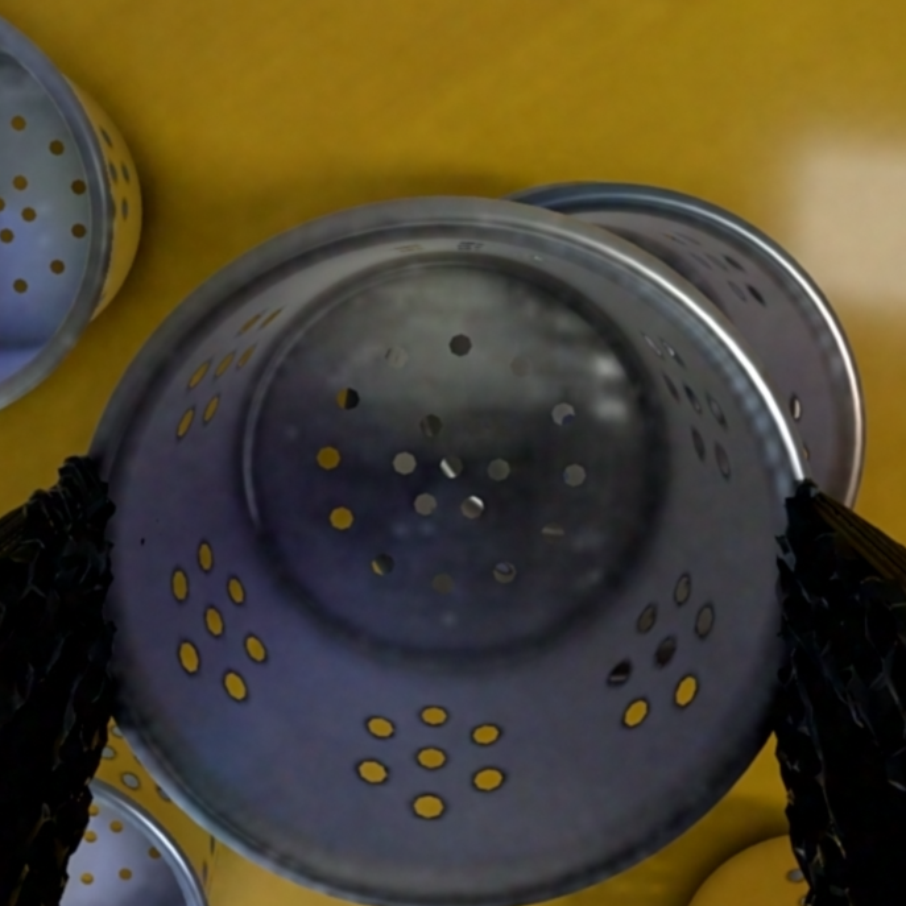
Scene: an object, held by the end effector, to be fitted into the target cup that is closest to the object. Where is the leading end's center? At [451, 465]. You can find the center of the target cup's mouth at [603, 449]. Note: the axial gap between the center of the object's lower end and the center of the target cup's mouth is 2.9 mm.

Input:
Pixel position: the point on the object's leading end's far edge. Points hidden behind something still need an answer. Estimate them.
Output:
[492, 663]
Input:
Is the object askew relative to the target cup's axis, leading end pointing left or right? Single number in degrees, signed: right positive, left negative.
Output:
-1
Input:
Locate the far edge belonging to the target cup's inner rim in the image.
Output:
[643, 670]
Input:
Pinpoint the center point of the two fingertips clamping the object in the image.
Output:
[448, 509]
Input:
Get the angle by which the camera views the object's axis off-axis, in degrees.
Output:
17°
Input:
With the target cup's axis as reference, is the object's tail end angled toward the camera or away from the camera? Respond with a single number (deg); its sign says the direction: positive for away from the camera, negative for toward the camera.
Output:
-1
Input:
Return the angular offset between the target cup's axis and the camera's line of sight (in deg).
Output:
19°
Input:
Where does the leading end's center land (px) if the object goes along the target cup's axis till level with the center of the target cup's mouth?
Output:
[452, 458]
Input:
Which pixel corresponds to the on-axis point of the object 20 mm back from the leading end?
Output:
[449, 517]
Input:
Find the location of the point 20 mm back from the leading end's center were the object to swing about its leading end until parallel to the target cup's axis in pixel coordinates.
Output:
[447, 520]
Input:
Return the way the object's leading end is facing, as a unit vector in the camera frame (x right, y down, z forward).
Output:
[0.00, -0.12, 0.99]
